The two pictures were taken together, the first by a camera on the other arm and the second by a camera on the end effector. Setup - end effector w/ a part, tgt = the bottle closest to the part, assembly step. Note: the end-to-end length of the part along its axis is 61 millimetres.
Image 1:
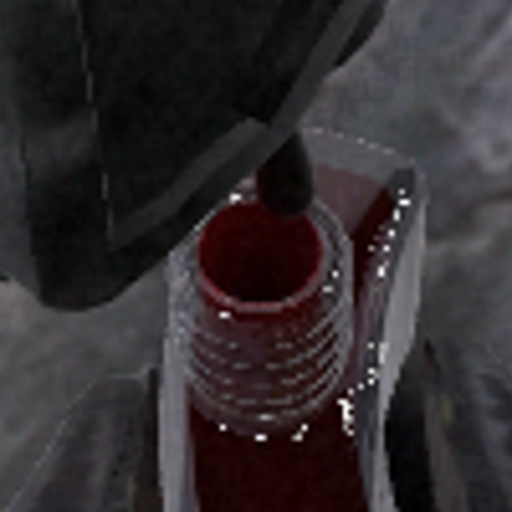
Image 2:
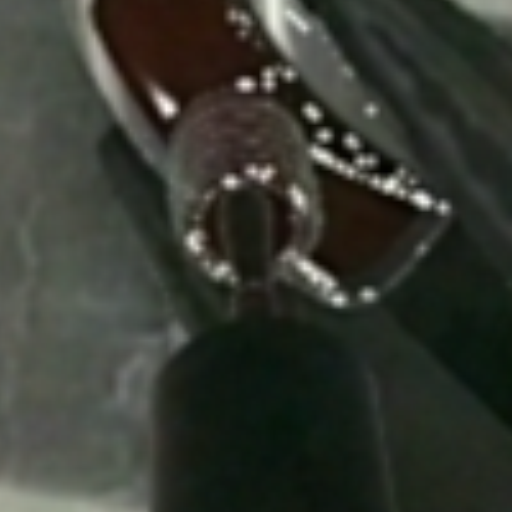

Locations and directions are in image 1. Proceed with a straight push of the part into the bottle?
No. Tilt the part's back end 3 degrees right and 4 degrees farther from the camera, pivoting on its leading end. Shift the part 0.21 cm left and 0.25 cm closer to the camera. Then slide it straight in.
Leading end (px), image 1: (287, 198)
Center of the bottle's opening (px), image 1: (259, 250)
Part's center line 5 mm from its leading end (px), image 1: (280, 159)
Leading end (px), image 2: (243, 202)
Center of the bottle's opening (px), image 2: (247, 226)
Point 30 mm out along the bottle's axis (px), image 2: (259, 446)
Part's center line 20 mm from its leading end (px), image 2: (256, 360)
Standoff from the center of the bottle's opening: 0.19 cm
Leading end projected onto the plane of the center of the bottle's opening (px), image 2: (242, 191)
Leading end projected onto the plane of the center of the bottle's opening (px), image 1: (289, 213)

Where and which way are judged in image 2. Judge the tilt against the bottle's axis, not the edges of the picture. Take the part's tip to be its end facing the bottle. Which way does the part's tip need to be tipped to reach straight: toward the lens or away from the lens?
Away from the lens, by 5°.
